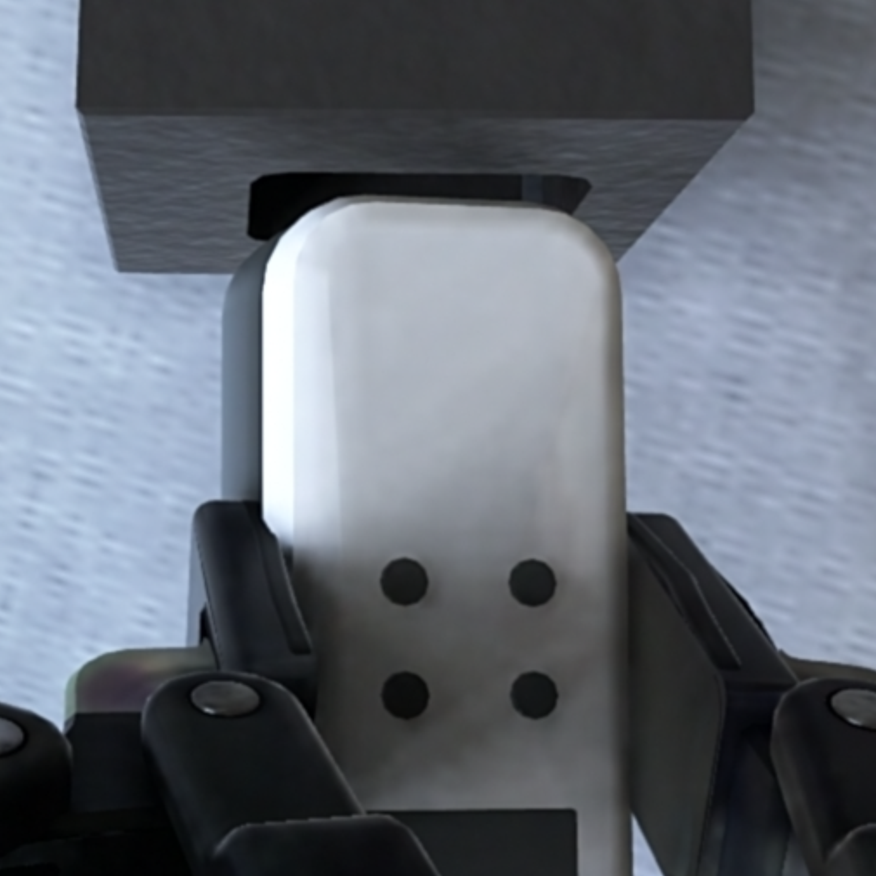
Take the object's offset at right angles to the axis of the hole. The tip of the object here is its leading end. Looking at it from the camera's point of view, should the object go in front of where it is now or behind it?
behind
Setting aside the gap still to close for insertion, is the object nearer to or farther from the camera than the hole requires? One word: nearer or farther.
nearer
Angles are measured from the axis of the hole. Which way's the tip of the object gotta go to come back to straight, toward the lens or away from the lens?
Away
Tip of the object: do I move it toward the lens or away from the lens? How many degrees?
Away from the lens, 4.6°
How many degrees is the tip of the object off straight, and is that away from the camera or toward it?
4.6°, toward the camera
